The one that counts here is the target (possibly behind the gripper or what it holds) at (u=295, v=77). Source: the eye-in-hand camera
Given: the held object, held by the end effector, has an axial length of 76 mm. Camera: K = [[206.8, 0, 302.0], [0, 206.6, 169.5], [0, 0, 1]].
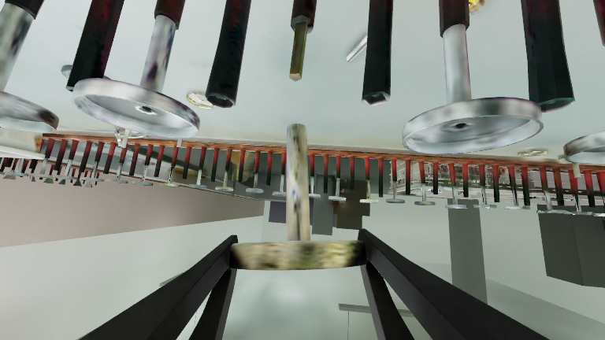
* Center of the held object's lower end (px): [296, 129]
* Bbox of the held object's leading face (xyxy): [286, 123, 306, 134]
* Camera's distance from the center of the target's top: 14.7 cm
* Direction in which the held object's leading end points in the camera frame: [-0.02, -0.94, 0.35]
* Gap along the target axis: 35 mm
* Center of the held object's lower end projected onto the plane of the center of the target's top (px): [300, 78]
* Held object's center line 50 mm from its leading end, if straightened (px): [289, 210]

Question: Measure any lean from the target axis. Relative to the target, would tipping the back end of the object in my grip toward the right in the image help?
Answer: No

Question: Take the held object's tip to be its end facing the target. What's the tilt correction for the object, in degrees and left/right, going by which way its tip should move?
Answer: 5° right

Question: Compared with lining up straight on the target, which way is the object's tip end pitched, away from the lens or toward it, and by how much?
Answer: Away from the lens, 10°

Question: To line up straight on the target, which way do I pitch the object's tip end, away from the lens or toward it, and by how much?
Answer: Toward the lens, 10°

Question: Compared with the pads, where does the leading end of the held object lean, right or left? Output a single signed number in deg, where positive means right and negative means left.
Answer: 0

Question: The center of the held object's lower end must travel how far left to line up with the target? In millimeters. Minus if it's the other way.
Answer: 4

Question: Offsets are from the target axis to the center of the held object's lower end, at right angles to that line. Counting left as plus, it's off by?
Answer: -4 mm
